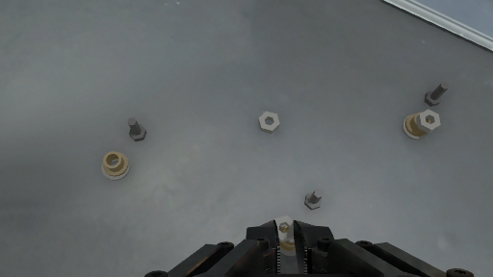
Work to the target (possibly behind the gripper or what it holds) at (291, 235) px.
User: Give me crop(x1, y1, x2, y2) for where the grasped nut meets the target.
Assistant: crop(250, 177, 350, 277)
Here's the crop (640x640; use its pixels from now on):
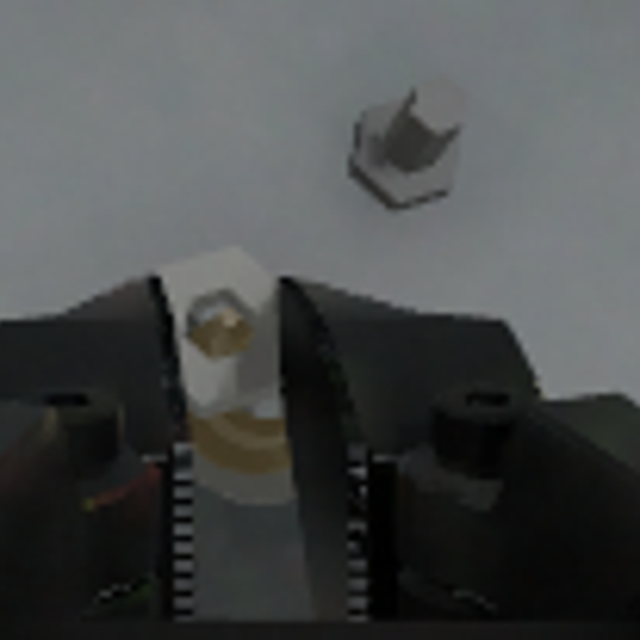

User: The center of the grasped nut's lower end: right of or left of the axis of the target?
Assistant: Left

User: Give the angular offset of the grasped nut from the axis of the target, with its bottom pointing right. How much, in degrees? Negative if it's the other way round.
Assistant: 4

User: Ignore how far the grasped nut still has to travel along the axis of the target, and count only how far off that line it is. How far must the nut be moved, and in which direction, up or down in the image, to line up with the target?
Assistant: 1.5 mm down

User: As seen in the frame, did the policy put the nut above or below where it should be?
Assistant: Above
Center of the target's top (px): [265, 374]
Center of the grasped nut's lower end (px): [217, 339]
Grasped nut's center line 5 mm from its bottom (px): [219, 324]
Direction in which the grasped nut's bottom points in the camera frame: [0.03, 0.42, 0.91]

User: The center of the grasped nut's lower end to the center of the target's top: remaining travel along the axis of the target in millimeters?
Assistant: Can't tell exactly when looking along the axis: about 3 to 28 mm. A side view would settle it.
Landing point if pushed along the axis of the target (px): [206, 355]
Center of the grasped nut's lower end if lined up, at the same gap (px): [277, 359]
